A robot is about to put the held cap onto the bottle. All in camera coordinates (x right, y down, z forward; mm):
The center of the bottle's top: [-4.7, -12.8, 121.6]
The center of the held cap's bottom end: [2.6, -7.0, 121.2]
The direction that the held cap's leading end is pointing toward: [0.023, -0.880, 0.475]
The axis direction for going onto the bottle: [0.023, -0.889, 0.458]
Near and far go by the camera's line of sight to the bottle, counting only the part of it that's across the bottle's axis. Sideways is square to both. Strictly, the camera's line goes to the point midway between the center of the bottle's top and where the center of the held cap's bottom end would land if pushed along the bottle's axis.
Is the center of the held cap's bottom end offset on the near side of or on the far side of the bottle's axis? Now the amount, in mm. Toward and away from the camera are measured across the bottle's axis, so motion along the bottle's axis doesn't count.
far side, 2 mm
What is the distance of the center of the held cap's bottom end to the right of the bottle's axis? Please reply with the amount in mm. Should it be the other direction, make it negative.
7
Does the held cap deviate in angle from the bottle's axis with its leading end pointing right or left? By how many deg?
0 deg
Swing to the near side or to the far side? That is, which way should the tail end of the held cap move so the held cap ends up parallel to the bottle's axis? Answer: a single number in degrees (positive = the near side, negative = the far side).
-1
